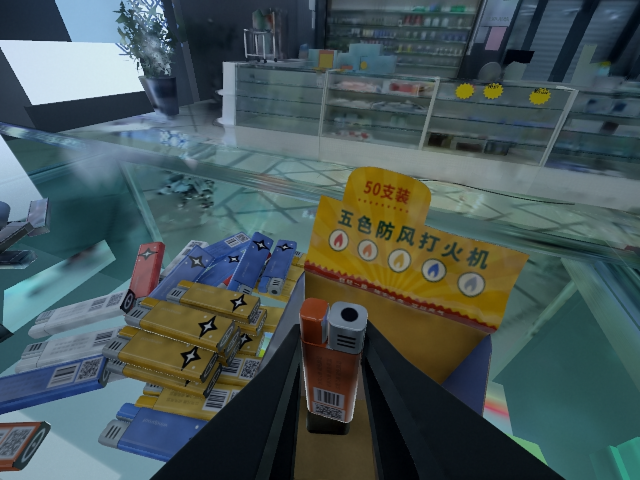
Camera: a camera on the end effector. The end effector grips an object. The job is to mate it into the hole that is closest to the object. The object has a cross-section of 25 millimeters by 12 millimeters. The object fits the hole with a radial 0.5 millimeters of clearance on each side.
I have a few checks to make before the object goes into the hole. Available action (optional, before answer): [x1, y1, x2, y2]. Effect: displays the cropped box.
[250, 310, 410, 470]
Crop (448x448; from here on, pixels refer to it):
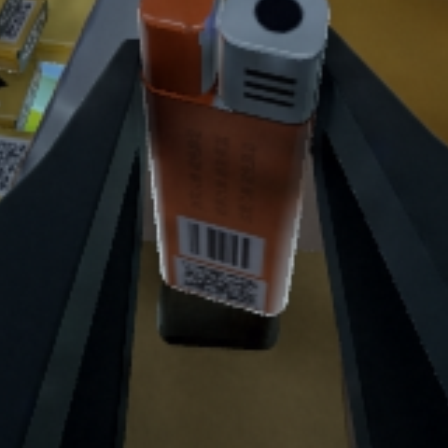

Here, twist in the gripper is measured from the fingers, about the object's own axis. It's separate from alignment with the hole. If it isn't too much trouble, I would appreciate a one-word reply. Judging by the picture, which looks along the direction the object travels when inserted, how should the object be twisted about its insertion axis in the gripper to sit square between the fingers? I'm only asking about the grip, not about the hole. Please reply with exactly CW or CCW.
CCW

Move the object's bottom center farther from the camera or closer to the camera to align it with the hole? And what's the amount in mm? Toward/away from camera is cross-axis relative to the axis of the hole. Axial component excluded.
Closer, 0.3 mm

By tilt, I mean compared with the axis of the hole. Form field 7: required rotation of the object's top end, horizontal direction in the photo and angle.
Right, 4°

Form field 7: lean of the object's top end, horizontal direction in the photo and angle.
Left, 4°

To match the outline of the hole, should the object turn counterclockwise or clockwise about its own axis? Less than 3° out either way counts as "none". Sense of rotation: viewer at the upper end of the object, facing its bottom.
Counterclockwise

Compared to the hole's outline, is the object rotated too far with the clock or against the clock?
with

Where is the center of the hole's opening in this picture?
[218, 311]

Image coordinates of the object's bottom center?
[226, 268]

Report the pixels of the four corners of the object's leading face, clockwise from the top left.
[173, 220], [294, 253], [284, 321], [156, 284]

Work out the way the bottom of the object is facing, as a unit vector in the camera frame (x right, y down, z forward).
[0.02, 0.80, 0.60]

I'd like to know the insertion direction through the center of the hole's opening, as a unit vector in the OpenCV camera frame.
[-0.05, 0.80, 0.60]

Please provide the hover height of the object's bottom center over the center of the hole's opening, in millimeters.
21.4 mm

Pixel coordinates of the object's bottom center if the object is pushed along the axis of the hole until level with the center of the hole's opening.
[219, 310]
